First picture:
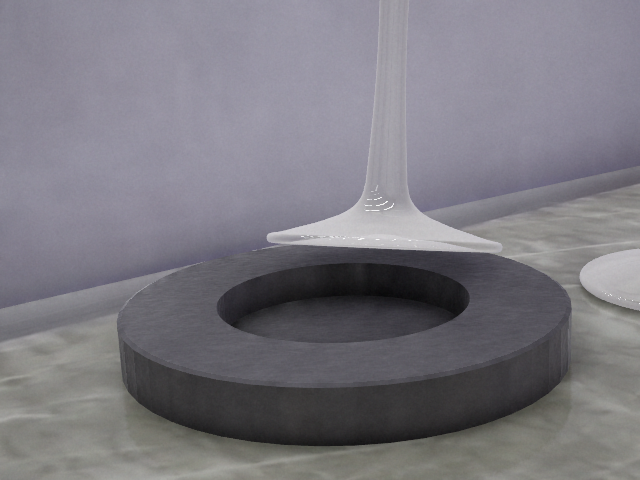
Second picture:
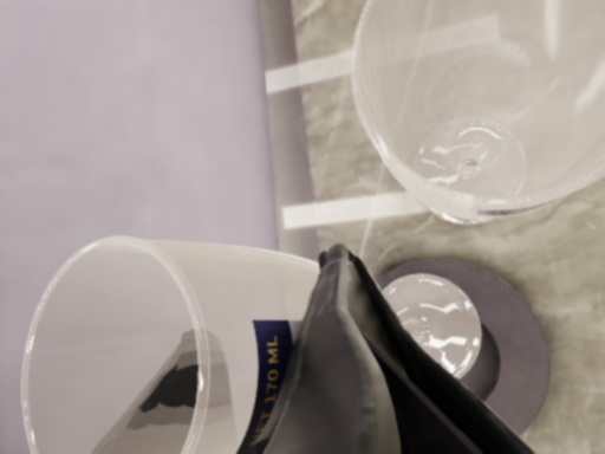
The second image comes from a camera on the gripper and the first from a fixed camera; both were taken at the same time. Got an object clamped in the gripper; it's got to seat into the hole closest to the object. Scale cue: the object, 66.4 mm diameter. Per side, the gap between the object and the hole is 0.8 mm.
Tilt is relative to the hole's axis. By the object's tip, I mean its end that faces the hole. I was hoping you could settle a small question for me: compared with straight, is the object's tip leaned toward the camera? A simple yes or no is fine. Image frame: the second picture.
No

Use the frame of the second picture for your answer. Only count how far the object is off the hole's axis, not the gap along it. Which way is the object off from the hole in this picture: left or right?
left

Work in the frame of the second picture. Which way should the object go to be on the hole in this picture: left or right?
right

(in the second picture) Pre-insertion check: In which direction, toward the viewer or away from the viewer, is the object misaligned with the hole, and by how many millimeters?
Toward the viewer, 18 mm

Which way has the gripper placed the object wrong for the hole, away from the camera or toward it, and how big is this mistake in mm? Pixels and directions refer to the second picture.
Toward the camera, 18 mm.

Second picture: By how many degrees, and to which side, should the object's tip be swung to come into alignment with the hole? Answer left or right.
12 degrees, left

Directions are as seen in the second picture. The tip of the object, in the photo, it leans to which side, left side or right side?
right

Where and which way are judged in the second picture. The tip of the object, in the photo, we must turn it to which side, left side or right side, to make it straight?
left
